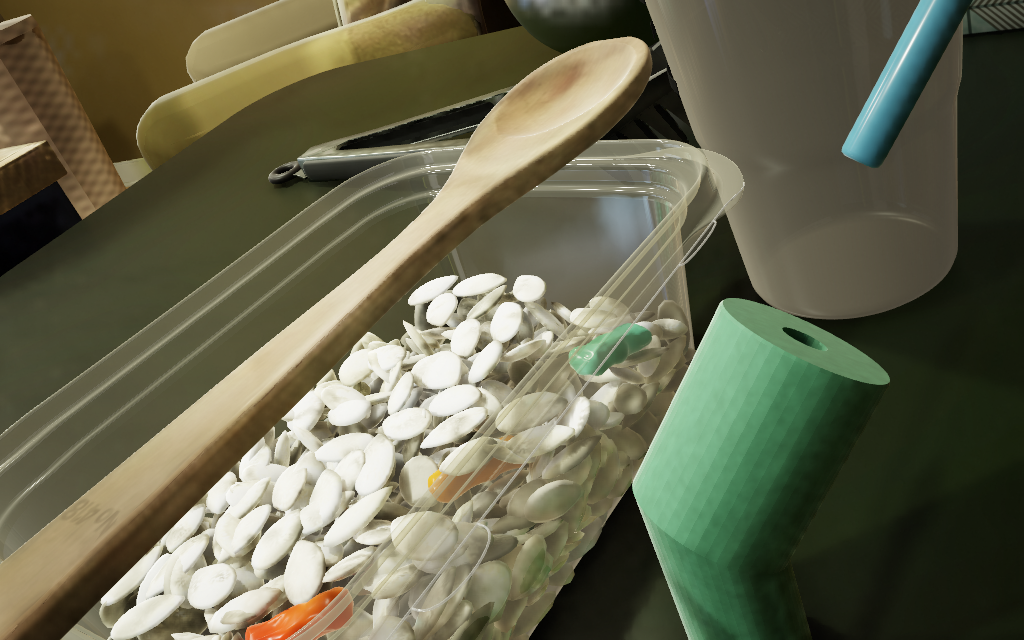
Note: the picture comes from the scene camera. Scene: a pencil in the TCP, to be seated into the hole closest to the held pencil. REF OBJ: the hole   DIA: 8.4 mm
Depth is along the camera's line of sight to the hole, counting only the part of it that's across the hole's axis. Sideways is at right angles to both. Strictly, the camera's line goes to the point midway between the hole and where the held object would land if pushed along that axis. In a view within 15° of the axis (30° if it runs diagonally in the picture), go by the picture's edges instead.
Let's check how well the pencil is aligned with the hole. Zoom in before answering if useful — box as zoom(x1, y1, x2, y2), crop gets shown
zoom(574, 0, 1024, 450)
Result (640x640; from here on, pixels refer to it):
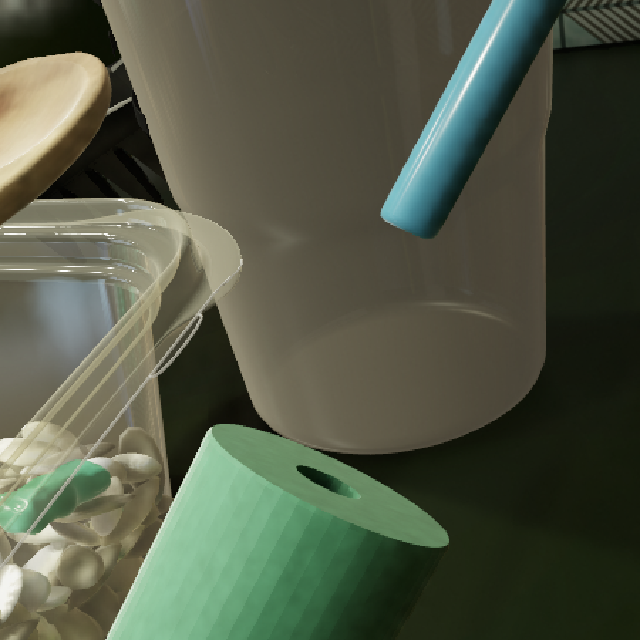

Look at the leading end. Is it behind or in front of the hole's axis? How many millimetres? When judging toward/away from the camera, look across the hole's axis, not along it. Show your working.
Leading end at (404, 230), hole at (328, 481)
Gap along the axis ≈ 30.5 mm
Pushed straight in, it lands at (283, 465)
Its miss has a component of 4.7 px toward the viewer
Scale that way ≈ 1.69 px/mm
Offset = 4.7 / 1.69 = 2.8 mm
=> 2.8 mm in front

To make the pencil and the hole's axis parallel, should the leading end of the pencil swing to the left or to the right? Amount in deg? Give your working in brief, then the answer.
Leading end at (404, 230)
20 mm back along its center line: (496, 60)
If it were straight, that would be at (492, 59)
The difference has a component of 4.4 px to the right
At about 9.55 px/mm, that's 4.4 / 9.55 = 0.5 mm
Its rear end leans asin(0.5 / 20) = 1° that way, so its leading end points to the left
=> 1 degree right

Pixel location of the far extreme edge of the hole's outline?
(330, 475)

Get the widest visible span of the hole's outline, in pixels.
71

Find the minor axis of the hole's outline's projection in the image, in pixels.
14

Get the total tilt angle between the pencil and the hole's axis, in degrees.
2
